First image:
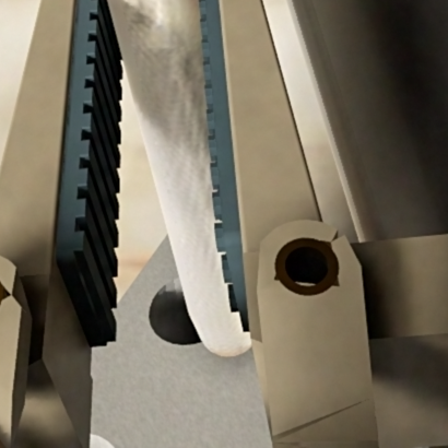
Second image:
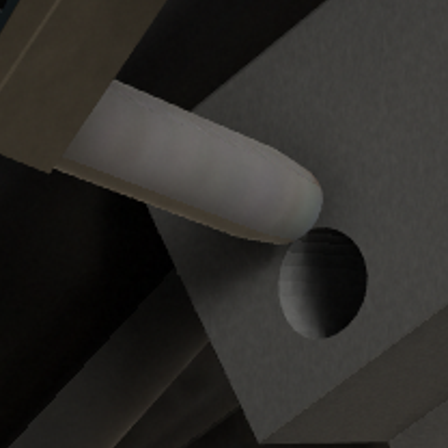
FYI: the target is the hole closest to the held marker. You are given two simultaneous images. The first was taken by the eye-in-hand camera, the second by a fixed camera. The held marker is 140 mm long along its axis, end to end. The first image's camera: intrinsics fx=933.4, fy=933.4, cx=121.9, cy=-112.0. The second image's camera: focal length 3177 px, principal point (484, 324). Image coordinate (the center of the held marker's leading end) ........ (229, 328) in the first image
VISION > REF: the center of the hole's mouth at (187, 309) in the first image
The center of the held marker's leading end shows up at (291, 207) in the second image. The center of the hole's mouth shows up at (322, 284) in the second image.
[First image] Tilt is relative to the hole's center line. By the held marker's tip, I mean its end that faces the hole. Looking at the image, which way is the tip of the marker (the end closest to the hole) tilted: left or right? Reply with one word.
right

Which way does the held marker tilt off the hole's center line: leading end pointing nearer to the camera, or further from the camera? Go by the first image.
Further

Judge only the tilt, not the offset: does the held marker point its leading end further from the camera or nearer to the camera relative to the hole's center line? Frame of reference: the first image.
Further

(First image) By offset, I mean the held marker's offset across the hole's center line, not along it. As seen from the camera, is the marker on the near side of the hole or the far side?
near
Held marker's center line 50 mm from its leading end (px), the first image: (193, 172)
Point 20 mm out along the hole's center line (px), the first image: (174, 241)
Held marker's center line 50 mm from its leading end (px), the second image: (125, 143)
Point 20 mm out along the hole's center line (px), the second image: (248, 280)
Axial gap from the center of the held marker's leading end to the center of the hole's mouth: 4 mm
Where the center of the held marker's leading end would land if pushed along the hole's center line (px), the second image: (305, 208)
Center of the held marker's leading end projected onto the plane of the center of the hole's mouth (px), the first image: (231, 341)

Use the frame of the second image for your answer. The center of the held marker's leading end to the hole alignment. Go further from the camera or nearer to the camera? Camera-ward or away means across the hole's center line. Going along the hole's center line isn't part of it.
Nearer

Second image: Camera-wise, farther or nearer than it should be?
Farther
